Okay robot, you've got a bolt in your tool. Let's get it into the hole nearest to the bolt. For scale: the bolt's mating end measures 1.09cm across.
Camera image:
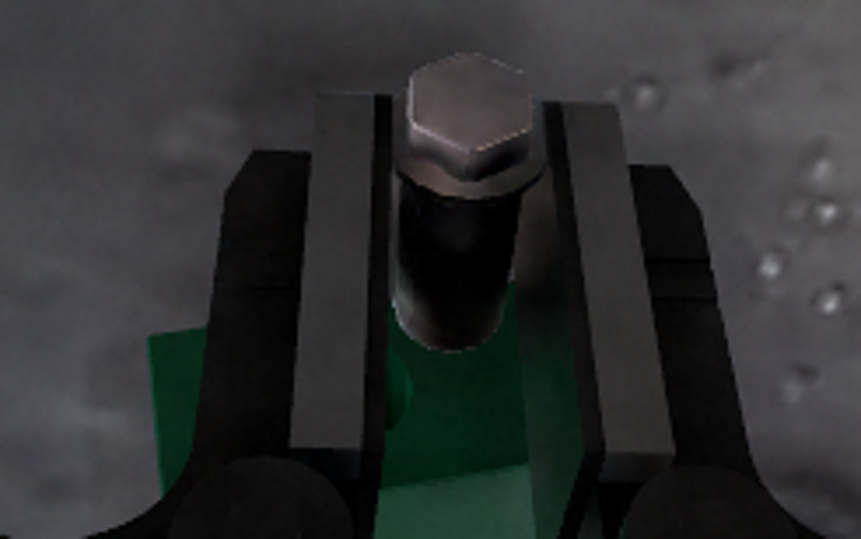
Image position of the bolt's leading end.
[449, 306]
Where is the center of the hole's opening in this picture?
[351, 388]
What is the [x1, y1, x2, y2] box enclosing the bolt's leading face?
[393, 262, 504, 353]
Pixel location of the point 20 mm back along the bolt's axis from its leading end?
[463, 176]
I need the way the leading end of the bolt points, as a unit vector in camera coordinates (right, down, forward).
[-0.08, 0.68, 0.73]
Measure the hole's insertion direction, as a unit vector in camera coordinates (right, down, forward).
[-0.08, 0.64, 0.76]
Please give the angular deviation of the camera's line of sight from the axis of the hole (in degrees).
29
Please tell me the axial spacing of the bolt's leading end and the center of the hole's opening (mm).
13.9
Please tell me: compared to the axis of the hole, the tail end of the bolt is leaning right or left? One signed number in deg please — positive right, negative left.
0
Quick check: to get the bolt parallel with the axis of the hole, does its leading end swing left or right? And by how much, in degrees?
0°
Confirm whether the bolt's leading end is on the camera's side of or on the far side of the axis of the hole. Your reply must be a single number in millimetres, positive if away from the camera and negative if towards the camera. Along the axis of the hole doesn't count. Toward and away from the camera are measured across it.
2.0
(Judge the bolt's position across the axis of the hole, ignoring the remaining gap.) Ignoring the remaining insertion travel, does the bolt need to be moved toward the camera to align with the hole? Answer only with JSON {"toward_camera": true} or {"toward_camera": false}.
{"toward_camera": true}
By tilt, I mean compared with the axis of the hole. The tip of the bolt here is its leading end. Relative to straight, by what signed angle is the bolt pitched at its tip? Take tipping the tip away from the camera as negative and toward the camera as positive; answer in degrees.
+3°
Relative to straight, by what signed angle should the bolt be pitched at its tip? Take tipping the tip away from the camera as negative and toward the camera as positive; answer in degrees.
-3°
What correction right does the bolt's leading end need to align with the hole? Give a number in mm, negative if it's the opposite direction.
-9.4
